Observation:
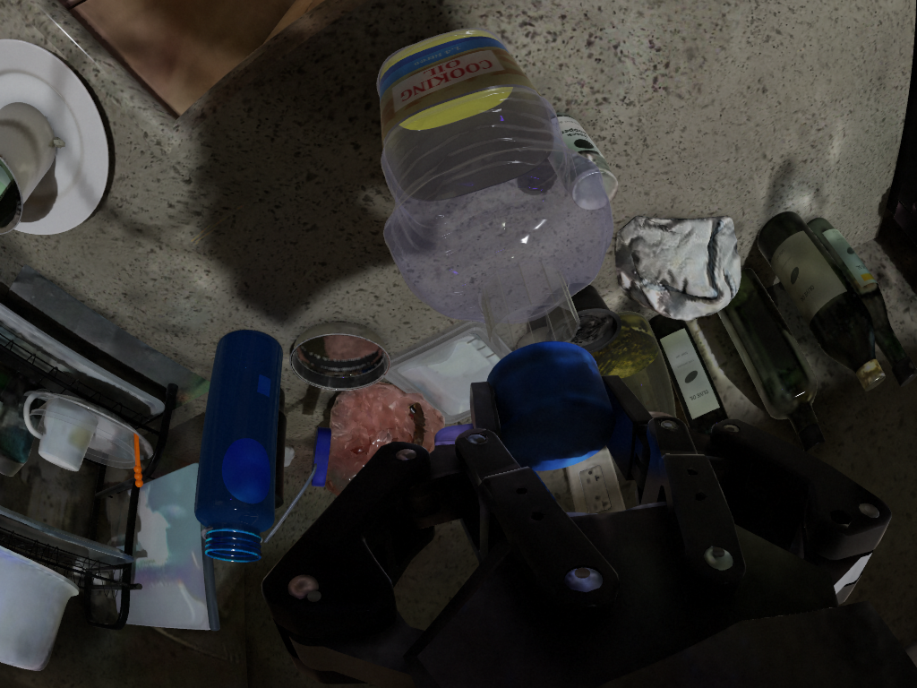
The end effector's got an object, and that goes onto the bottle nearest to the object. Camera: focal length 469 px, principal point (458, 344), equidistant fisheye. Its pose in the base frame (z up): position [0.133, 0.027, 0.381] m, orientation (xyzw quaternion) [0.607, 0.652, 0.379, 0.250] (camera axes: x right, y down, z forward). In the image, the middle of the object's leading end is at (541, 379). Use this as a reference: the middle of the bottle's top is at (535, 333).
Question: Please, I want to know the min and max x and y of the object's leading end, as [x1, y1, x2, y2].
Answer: [485, 339, 596, 413]

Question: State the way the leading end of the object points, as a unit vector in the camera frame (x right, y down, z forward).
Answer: [-0.07, -0.71, 0.70]

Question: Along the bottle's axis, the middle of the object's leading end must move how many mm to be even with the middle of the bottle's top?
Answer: 20.5 mm

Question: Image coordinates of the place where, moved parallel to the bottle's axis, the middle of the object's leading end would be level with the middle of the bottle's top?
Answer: (529, 335)

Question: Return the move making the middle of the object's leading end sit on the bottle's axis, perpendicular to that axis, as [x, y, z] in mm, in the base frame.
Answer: [-1.2, 2.0, 0.0]

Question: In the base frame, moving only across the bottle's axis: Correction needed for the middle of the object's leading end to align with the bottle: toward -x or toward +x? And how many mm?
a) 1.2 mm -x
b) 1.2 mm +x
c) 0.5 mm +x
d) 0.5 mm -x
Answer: a

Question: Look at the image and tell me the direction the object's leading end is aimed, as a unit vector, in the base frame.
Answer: [0.13, 0.08, -0.99]

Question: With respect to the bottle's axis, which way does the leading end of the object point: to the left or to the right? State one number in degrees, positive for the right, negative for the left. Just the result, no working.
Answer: +1

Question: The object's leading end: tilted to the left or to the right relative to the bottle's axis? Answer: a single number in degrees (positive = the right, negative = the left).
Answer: +1

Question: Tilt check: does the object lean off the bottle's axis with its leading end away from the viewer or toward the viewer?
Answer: Away

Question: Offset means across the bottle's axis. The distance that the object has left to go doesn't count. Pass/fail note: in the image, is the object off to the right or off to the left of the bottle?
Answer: Off to the left

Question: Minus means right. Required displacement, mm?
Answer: -2.4 mm

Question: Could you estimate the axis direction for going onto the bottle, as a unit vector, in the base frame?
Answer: [0.00, 0.00, -1.00]
